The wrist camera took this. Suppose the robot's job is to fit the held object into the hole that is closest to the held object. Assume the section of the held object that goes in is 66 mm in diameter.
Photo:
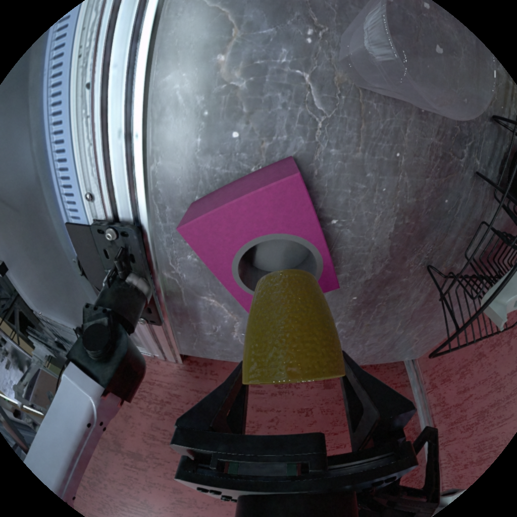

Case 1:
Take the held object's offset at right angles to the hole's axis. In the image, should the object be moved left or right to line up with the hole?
Left
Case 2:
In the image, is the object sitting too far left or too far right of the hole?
Right
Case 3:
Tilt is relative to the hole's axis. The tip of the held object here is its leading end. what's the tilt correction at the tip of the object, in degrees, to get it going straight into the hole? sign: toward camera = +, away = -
-15°
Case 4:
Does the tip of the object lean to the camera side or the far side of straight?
It leans to the camera side, by 15°.
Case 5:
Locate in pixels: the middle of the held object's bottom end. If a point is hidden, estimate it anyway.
[286, 283]
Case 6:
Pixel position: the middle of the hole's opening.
[277, 271]
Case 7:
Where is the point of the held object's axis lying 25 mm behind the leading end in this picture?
[289, 312]
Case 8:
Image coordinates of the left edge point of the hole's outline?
[238, 274]
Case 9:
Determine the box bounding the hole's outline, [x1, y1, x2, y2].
[237, 239, 317, 296]
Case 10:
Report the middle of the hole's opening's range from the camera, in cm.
19.0 cm
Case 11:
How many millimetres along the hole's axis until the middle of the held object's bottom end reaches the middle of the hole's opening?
15 mm
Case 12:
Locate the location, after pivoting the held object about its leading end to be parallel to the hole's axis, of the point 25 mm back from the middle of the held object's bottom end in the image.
[288, 308]
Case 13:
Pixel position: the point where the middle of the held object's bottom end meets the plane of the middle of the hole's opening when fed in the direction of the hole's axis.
[285, 271]
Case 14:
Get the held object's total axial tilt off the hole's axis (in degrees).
15
